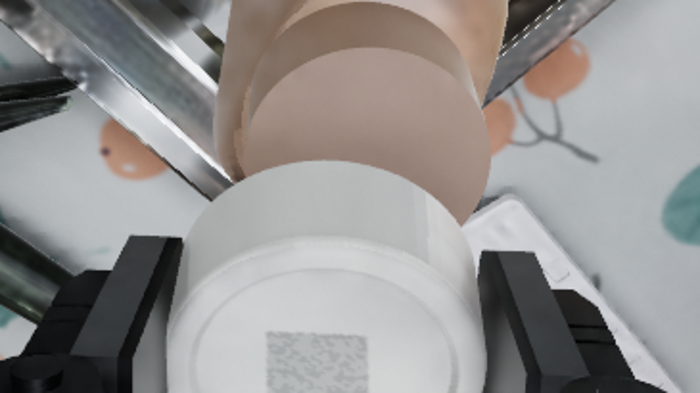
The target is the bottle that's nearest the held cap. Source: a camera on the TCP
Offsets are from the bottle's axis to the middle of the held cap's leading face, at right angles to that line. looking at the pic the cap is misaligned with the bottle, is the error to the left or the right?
to the left
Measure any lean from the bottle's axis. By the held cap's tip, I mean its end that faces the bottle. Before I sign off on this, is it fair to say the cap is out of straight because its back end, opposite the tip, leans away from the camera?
Yes
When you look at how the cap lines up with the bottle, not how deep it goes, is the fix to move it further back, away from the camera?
No
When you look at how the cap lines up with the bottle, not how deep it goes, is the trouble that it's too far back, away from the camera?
Yes
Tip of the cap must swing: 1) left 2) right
1
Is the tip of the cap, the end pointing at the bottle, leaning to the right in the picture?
Yes
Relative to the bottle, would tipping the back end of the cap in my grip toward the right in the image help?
Yes
